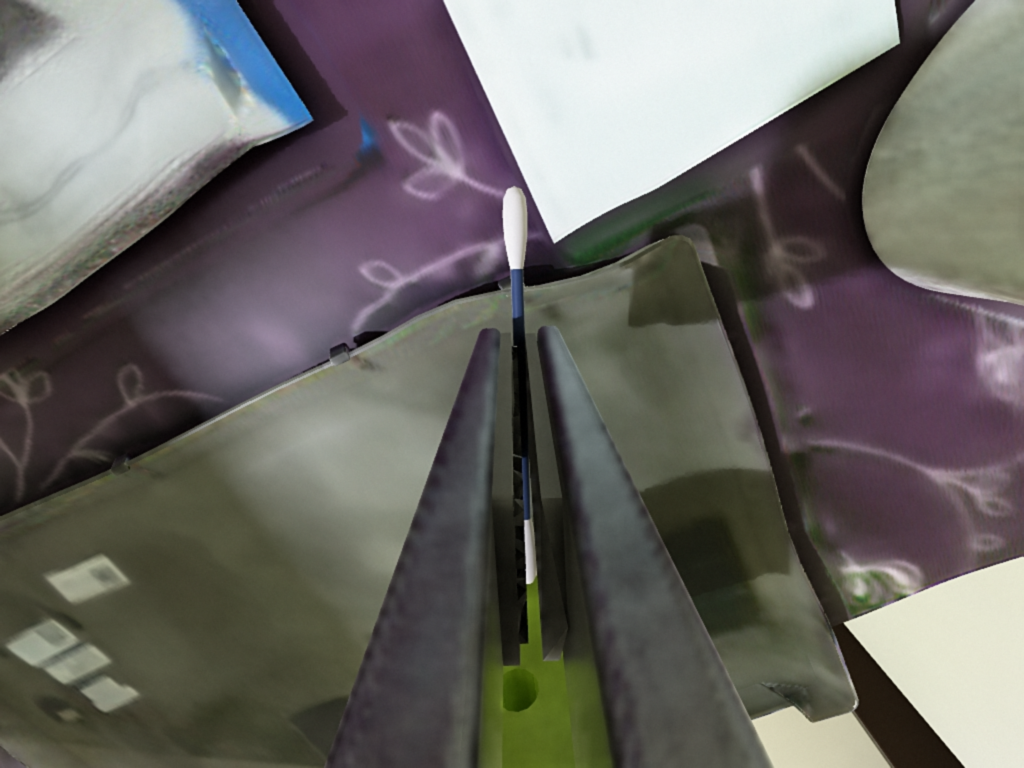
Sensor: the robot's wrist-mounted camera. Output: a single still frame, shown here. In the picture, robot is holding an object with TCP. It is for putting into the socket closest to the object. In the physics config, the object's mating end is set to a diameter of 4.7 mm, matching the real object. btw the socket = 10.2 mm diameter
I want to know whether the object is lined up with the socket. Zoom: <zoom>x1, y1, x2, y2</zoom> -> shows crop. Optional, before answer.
<zoom>370, 408, 730, 768</zoom>
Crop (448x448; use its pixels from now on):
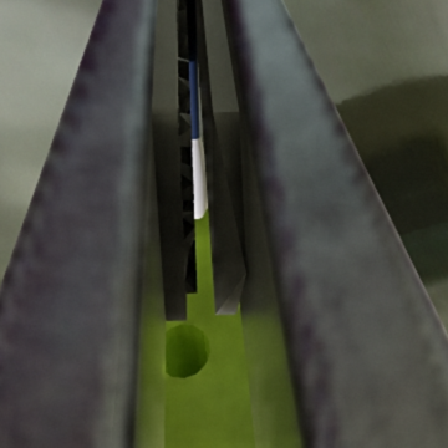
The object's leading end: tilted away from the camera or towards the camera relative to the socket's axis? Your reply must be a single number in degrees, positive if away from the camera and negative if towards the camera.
-10
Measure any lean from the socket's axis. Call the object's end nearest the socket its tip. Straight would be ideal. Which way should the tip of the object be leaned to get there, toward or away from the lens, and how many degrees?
Away from the lens, 10°
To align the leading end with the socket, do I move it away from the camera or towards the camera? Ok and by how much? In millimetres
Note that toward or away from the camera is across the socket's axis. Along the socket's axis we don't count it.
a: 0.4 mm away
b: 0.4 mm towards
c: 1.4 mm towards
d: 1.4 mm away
c
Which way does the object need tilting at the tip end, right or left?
Right
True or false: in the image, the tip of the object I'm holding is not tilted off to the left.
False
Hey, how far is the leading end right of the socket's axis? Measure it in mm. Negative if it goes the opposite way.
5.9
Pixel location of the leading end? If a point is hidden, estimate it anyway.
[196, 217]
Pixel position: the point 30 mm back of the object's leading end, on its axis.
[190, 50]
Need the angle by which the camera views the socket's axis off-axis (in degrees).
37 degrees
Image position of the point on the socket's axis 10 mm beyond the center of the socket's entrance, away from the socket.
[176, 310]
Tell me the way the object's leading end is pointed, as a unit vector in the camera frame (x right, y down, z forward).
[0.04, 0.99, 0.16]
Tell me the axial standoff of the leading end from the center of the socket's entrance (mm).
28.7 mm
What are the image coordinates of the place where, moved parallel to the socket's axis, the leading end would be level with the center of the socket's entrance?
[213, 336]
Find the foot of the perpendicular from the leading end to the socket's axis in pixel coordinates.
[162, 229]
